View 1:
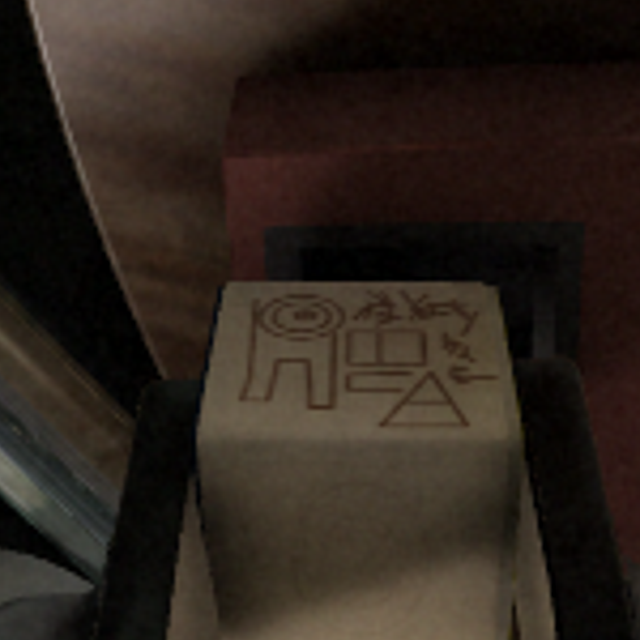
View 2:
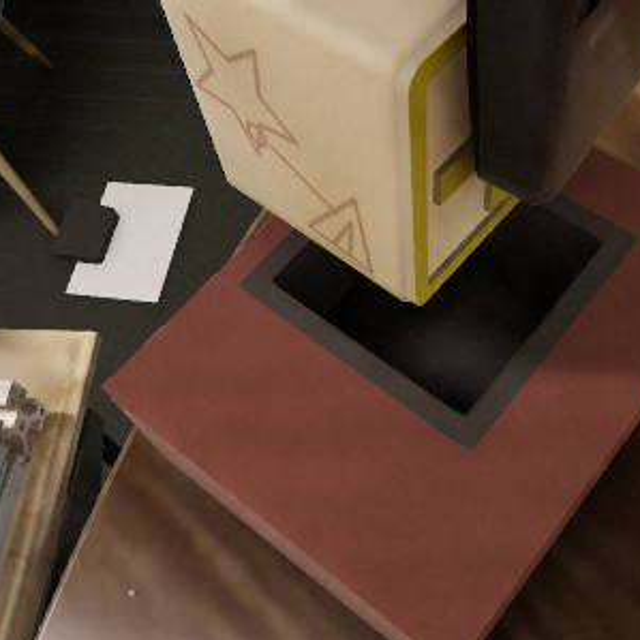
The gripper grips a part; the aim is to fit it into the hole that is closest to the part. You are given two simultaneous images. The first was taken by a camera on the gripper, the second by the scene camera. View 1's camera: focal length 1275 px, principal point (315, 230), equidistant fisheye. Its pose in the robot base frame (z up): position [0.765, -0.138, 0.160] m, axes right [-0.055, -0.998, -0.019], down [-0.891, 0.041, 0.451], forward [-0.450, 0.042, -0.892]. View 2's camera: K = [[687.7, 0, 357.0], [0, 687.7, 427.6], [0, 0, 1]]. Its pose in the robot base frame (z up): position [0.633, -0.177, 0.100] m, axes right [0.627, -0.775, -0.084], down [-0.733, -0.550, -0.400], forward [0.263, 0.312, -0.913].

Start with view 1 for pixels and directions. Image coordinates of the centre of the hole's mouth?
(426, 357)
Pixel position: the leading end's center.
(360, 390)
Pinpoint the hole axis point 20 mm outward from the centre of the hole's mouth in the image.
(436, 454)
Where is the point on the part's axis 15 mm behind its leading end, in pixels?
(361, 466)
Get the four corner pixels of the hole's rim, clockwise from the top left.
(290, 249), (557, 238), (547, 453), (306, 464)
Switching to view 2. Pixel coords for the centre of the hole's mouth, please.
(436, 261)
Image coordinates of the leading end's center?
(393, 166)
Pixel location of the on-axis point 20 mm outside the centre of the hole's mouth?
(440, 142)
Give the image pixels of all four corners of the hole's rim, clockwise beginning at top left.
(412, 135), (608, 237), (464, 416), (266, 285)
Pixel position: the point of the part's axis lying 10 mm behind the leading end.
(391, 96)
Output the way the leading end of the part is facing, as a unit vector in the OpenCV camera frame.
[0.08, 0.42, 0.91]
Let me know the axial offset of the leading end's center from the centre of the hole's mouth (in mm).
10 mm
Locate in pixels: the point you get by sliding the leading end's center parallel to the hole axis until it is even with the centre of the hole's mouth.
(396, 221)
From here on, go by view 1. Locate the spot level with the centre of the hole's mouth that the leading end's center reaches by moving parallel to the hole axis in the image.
(359, 345)
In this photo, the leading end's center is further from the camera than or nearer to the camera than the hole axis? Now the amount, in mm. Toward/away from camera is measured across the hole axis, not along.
Nearer, 2 mm
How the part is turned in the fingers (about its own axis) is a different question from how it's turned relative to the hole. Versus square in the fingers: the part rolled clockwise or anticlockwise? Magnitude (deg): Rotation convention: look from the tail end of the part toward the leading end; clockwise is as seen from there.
Clockwise, 2°
